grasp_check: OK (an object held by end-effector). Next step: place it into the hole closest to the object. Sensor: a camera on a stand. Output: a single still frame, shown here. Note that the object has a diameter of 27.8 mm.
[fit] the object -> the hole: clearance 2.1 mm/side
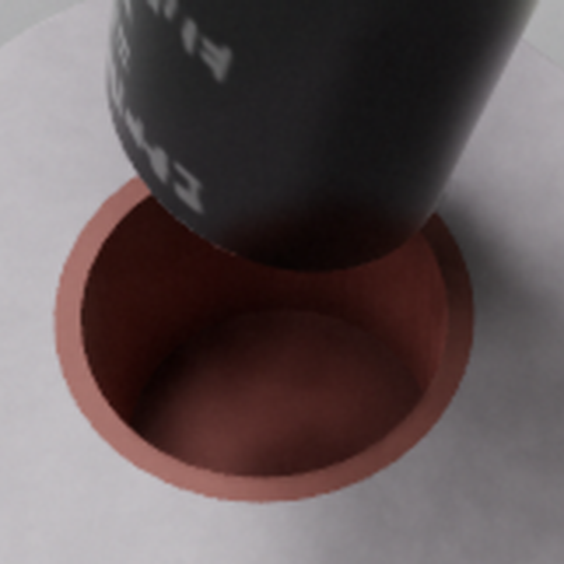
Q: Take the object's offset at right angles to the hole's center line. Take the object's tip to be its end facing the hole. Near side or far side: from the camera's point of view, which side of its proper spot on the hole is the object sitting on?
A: Far side
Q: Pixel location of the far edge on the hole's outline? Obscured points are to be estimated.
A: [248, 158]
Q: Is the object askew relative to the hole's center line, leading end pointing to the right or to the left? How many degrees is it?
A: Left, 15 degrees
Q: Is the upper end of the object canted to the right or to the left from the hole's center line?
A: Right
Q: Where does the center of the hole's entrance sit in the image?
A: [264, 312]
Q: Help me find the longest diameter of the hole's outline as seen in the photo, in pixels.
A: 367 px
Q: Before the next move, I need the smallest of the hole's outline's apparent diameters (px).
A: 318 px
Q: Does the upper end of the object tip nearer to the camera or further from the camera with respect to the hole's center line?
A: Nearer
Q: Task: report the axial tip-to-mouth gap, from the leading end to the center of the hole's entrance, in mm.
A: 10.9 mm
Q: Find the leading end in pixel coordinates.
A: [281, 121]
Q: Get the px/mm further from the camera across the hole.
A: 10.0
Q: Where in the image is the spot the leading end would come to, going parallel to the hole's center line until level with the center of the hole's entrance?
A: [289, 219]
